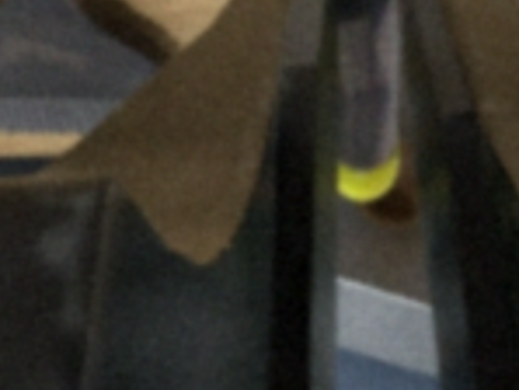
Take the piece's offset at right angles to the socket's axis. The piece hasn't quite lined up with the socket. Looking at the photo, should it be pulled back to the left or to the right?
It should be pulled back to the right.
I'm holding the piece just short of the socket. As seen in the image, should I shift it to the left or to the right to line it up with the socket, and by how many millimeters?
To the right, 5.1 mm
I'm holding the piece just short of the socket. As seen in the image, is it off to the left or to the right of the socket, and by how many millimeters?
To the left, 5.1 mm
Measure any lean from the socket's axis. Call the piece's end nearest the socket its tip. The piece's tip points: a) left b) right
b
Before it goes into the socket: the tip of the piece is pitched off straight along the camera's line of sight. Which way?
Away from the lens
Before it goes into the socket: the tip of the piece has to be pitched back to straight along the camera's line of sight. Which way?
Toward the lens
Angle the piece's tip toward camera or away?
toward
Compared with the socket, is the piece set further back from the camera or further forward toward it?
Further forward
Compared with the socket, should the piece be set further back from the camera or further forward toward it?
Further back
